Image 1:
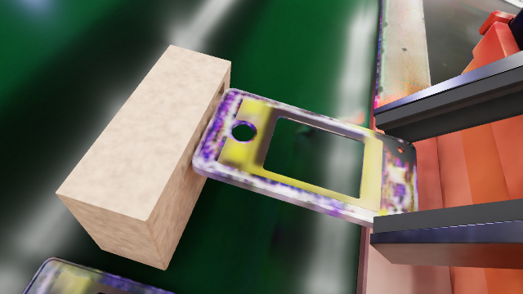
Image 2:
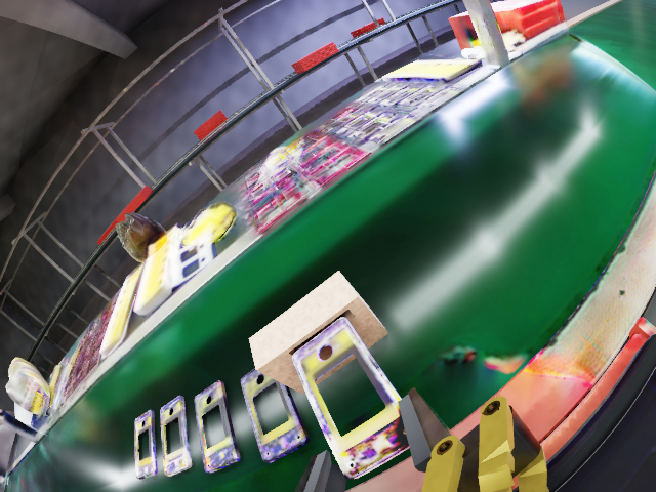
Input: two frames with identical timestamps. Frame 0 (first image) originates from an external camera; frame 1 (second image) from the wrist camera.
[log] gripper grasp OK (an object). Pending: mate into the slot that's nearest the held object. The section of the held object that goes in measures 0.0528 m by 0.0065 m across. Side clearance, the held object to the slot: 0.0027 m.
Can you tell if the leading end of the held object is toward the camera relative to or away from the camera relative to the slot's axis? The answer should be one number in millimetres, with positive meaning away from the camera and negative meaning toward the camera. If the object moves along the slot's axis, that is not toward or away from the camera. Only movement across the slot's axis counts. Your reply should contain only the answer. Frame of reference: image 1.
-3.9
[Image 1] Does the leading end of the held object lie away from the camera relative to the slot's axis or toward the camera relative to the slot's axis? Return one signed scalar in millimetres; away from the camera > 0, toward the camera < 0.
-3.9
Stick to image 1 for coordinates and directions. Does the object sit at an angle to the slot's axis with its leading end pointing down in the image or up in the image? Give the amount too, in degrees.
Up, 1 degree
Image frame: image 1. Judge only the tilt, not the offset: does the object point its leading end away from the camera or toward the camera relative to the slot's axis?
Toward
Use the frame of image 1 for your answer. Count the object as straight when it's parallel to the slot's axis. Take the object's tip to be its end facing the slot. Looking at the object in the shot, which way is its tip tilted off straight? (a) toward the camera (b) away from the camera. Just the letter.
a
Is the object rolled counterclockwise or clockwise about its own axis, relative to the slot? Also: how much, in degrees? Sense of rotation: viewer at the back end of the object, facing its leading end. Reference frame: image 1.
Counterclockwise, 2 degrees
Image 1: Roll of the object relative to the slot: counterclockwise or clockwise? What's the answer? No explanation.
Counterclockwise
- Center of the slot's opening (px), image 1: x=205, y=125
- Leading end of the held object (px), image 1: x=209, y=124
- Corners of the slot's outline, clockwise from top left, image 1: x=224, y=80, x=223, y=96, x=182, y=177, x=180, y=163
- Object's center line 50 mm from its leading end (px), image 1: x=306, y=154
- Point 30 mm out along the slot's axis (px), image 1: x=262, y=141
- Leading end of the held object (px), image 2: x=318, y=337
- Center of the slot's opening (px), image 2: x=321, y=335
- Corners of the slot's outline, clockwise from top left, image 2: x=288, y=352, x=348, y=308, x=355, y=316, x=296, y=358
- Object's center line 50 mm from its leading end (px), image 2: x=346, y=389
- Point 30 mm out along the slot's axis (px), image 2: x=336, y=364
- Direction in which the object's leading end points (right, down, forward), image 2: [-0.37, -0.48, 0.80]
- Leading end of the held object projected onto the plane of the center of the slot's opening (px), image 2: x=317, y=334
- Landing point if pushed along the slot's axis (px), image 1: x=203, y=123
